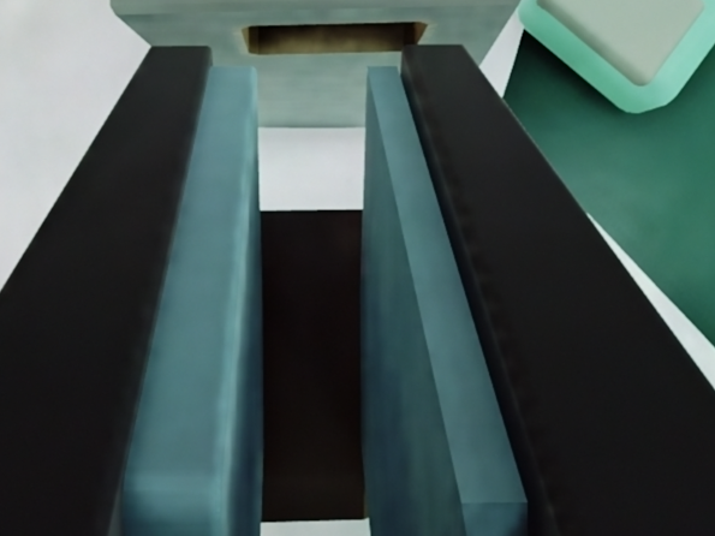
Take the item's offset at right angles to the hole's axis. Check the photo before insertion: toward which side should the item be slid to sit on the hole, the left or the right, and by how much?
The right, 2.0 mm
